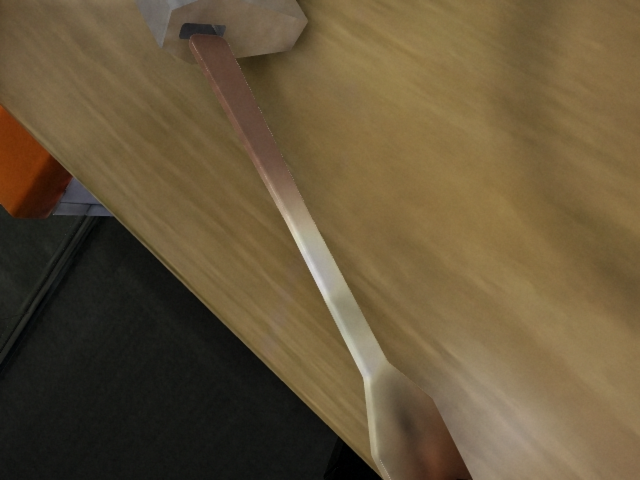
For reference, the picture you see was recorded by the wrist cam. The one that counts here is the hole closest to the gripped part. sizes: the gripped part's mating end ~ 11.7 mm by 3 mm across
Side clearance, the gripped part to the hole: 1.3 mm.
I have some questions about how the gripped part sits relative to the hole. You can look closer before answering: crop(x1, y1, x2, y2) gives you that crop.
crop(150, 0, 340, 190)
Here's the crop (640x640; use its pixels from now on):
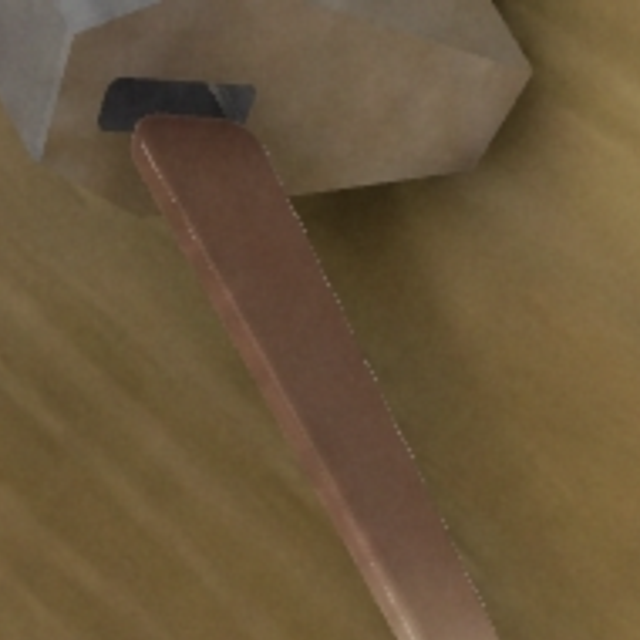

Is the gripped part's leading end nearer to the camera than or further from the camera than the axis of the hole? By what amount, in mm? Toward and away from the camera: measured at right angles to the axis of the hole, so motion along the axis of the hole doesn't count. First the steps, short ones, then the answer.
Leading end at [185, 125], hole at [179, 107]
Gap along the axis ≈ 2.9 mm
Pushed straight in, it lands at [170, 98]
Its miss has a component of 13.0 px nearer to the camera
Scale that way ≈ 8.61 px/mm
Offset = 13.0 / 8.61 = 1.5 mm
Final answer: nearer, 1.5 mm

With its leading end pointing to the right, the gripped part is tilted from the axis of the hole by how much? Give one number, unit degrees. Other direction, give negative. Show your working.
Leading end at [185, 125]
30 mm back along its center line: [338, 422]
If it were straight, that would be at [353, 419]
The difference has a component of 14.6 px to the left
At about 12.07 px/mm, that's 14.6 / 12.07 = 1.2 mm
Its rear end leans asin(1.2 / 30) = 2° that way, so its leading end points to the right
Final answer: 2

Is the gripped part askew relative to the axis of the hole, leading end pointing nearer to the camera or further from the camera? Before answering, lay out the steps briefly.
If it were straight, the gripped part would be seen about 52° from end-on
It's seen about 51° from end-on
Its rear end leans 52 - 51 = 1° nearer to the camera, so its leading end points further from the camera
Final answer: further
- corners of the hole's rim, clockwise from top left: [110, 76], [260, 85], [239, 135], [93, 131]
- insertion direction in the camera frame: [-0.49, -0.87, 0.09]
